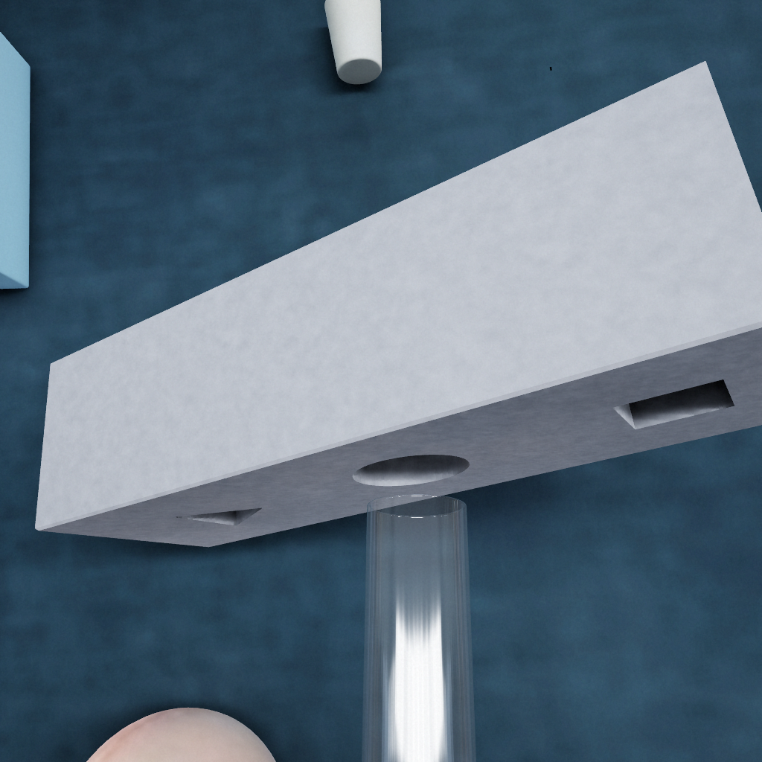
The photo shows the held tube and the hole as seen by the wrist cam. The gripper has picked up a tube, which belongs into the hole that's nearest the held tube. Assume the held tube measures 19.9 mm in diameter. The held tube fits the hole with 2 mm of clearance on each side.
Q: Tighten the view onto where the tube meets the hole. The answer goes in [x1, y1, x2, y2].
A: [190, 362, 590, 762]
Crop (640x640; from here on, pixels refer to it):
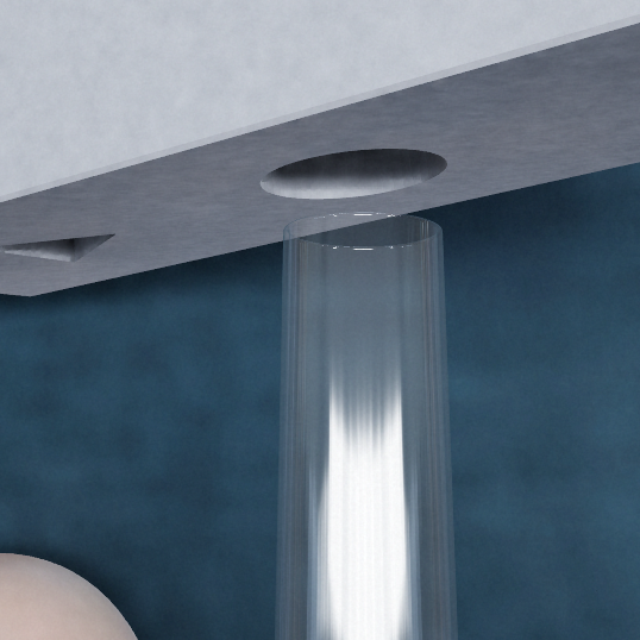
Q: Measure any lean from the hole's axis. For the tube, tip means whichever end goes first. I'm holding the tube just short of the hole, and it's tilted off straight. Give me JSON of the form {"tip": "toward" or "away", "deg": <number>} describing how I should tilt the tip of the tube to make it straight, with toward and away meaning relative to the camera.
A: {"tip": "toward", "deg": 1.9}
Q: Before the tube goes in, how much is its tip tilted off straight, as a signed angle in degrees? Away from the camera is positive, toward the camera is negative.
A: +1.9°
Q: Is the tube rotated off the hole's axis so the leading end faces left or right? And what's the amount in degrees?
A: right, 6.2°
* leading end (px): (362, 230)
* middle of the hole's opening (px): (353, 175)
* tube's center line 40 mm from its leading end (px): (365, 588)
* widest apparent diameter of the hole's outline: 187 px
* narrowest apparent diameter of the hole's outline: 46 px
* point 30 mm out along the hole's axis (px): (382, 424)
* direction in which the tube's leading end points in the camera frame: [0.01, -0.92, 0.40]
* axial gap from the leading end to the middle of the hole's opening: 7 mm
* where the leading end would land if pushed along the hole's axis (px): (356, 176)
